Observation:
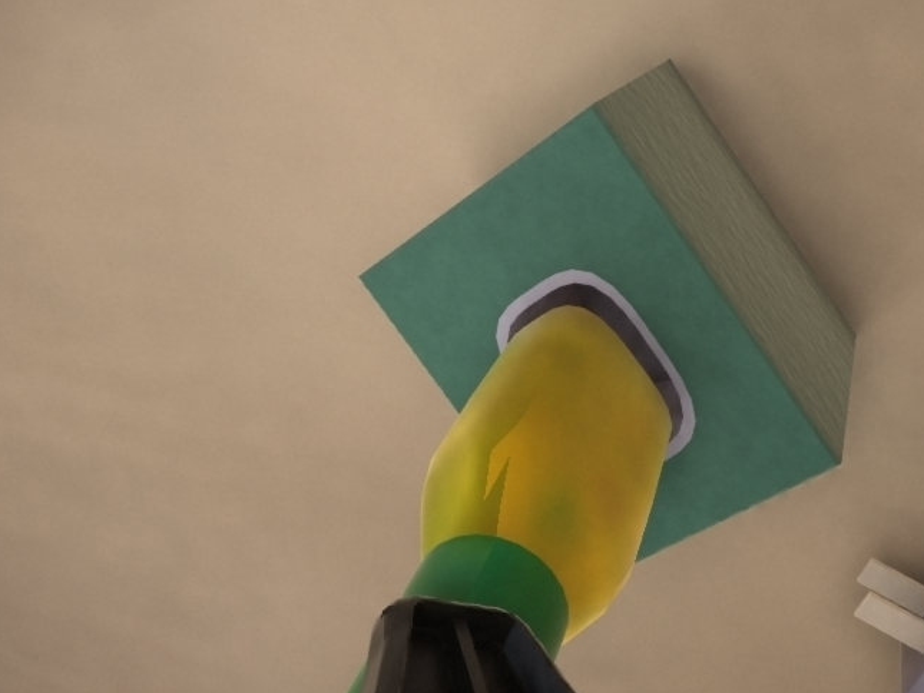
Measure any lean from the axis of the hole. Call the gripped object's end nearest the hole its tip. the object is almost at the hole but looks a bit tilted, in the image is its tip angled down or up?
its tip is angled up.
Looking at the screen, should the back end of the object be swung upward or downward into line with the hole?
upward
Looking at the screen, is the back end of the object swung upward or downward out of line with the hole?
downward
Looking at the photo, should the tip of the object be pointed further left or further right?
It should be pointed further right.
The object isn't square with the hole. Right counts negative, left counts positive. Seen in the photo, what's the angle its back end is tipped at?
-4°
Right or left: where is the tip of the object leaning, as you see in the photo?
left
